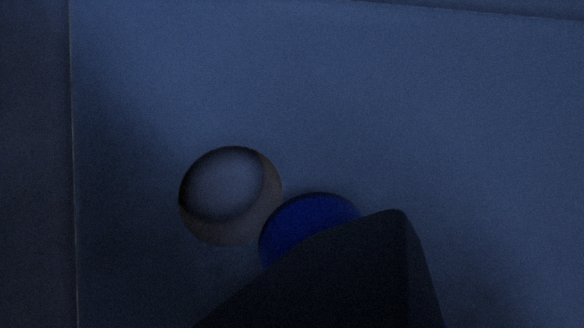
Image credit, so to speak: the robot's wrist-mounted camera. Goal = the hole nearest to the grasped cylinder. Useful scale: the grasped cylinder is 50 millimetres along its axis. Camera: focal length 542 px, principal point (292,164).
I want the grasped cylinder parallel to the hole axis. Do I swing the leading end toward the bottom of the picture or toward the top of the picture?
Down

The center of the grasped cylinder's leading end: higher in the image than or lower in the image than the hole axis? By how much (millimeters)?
Lower, 3.5 mm

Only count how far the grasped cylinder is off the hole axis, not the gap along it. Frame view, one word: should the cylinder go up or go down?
up

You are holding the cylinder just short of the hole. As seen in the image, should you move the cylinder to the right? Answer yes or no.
No

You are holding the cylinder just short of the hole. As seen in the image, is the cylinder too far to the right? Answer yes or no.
Yes

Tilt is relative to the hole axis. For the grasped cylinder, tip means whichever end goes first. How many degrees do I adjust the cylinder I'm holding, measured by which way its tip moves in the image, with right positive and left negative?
-7°

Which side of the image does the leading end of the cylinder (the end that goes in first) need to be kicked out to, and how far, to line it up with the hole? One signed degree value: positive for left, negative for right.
7°
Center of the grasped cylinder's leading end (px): (313,243)
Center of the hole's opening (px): (232,197)
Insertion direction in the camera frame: [-0.29, -0.22, 0.93]
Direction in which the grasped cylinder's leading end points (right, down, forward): [-0.17, -0.30, 0.94]
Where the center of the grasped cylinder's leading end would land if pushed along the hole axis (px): (285,213)
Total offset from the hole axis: 9.6 mm
